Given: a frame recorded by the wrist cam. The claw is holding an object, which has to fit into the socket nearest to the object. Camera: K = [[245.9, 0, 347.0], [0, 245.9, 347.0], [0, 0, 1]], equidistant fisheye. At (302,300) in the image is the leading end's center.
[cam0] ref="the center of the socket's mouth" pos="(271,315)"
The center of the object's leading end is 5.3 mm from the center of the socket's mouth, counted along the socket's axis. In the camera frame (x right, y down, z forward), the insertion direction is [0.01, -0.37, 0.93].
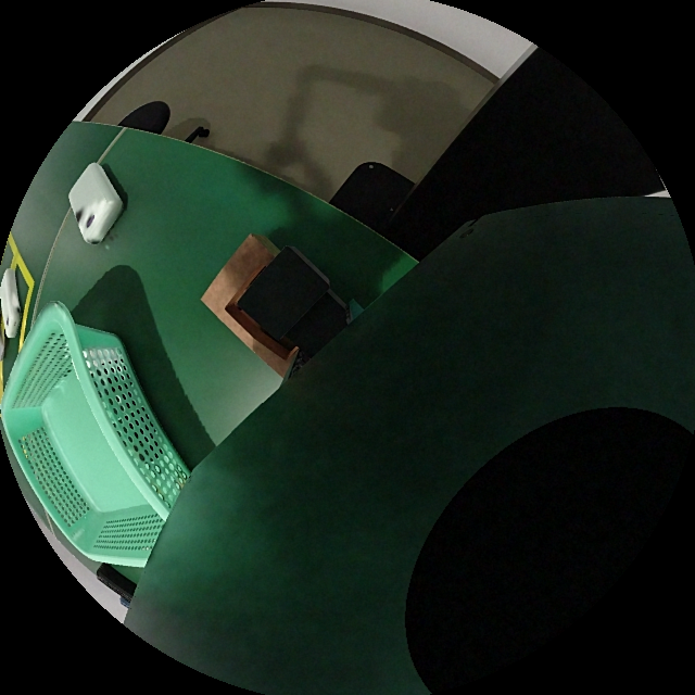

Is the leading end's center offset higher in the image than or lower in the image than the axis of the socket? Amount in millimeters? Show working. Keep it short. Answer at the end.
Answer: Leading end at (302,300), socket at (271,315)
Gap along the axis ≈ 5.3 mm
Pushed straight in, it lands at (304,298)
Its miss has a component of 16.0 px toward the top of the picture
Scale that way ≈ 1.34 px/mm
Offset = 16.0 / 1.34 = 11.9 mm
Final answer: 11.9 mm higher
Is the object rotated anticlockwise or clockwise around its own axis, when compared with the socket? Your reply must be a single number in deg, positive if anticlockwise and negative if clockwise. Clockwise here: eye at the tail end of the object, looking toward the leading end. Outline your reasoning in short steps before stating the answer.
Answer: Across its leading end, its midline runs from (270,270) to (334,329)
Matched to the socket, that would run from (270,269) to (334,330)
So it's rolled about 1° anticlockwise
Final answer: 1
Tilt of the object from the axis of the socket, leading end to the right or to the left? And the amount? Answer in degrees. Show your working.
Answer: Leading end at (302,300)
30 mm back along its center line: (298,311)
If it were straight, that would be at (293,310)
The difference has a component of 4.6 px to the right
At about 1.69 px/mm, that's 4.6 / 1.69 = 2.7 mm
Its tail end leans asin(2.7 / 30) = 5° that way, so its leading end points to the left
Final answer: 5° left
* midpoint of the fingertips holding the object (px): (336,338)
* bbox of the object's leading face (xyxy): [251, 246, 350, 344]
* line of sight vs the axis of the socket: 23°
